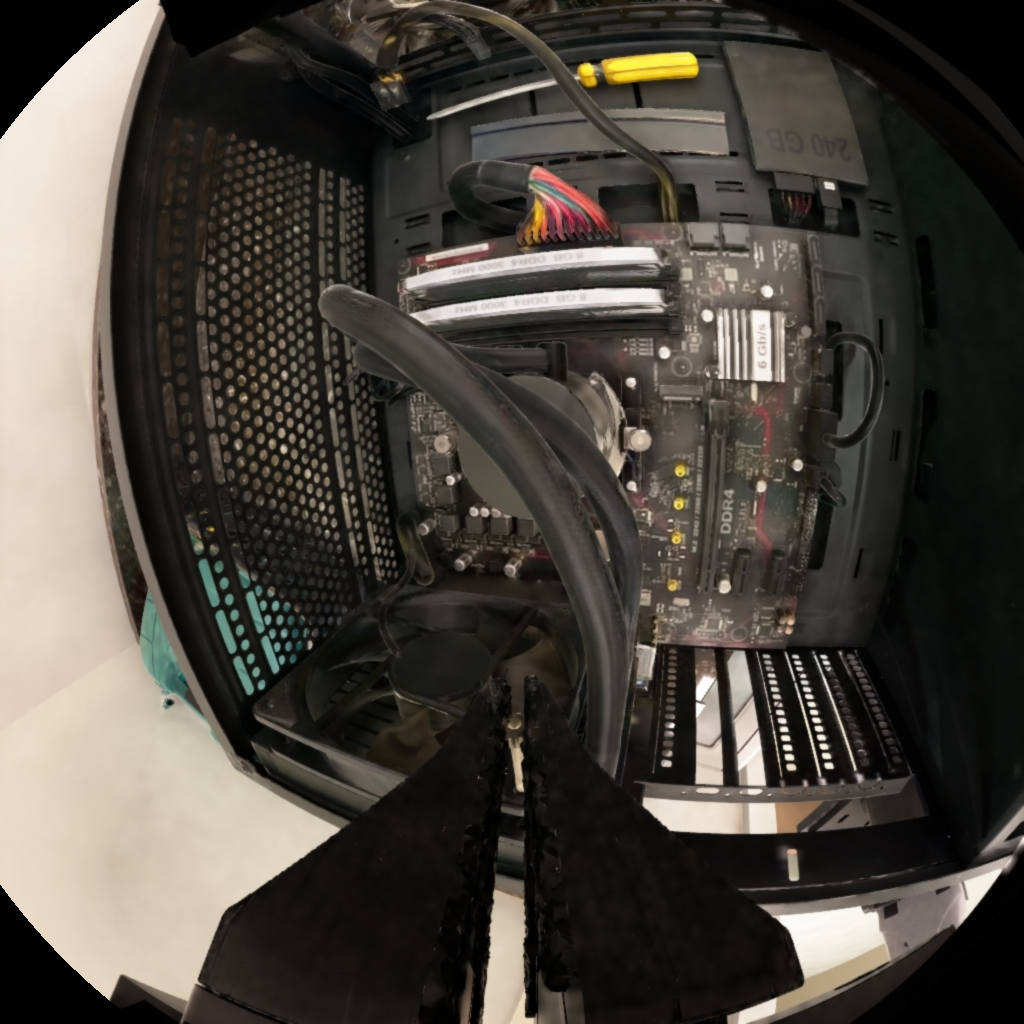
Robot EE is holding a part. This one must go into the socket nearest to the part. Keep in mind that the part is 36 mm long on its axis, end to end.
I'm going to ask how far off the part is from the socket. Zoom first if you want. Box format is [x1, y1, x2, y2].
[450, 700, 560, 810]
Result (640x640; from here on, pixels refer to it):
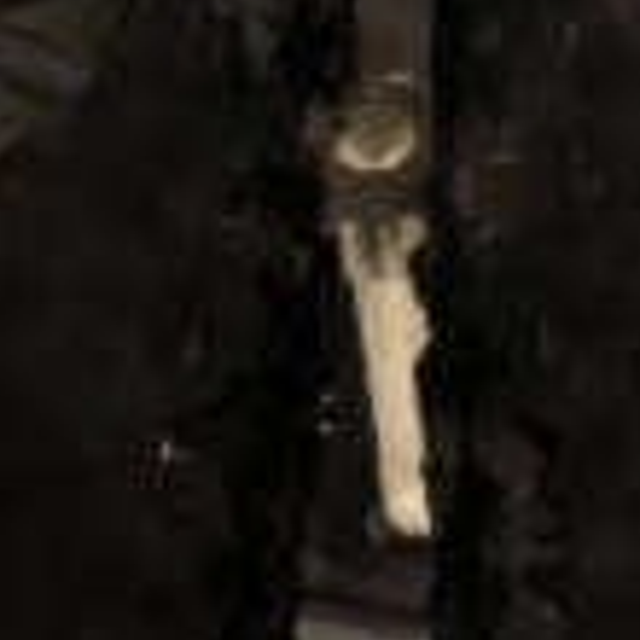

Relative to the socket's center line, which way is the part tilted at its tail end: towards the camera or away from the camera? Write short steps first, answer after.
If it were straight, the part would be seen about 36° from end-on
It's seen about 26° from end-on
Its tail end leans 36 - 26 = 10° towards the camera, so its leading end points away from the camera
Answer: Towards

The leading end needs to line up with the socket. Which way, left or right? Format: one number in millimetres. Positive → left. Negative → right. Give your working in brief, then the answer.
Leading end at (421, 508), socket at (413, 524)
Gap along the axis ≈ 2.0 mm
Pushed straight in, it lands at (423, 530)
Its miss has a component of 8.9 px right
Scale that way ≈ 19.7 px/mm
Offset = 8.9 / 19.7 = 0.5 mm
Answer: +0.5

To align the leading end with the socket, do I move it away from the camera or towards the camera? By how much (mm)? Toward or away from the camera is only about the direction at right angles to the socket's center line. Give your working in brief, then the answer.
Leading end at (421, 508), socket at (413, 524)
Gap along the axis ≈ 2.0 mm
Pushed straight in, it lands at (423, 530)
Its miss has a component of 7.5 px towards the camera
Scale that way ≈ 14.91 px/mm
Offset = 7.5 / 14.91 = 0.5 mm
Answer: 0.5 mm away
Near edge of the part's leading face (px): (423, 538)
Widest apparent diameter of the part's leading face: 69 px
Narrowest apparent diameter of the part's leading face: 57 px
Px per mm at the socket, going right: 19.7
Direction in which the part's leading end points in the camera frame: [0.07, 0.88, 0.48]
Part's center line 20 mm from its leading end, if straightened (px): (400, 260)
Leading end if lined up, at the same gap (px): (411, 501)
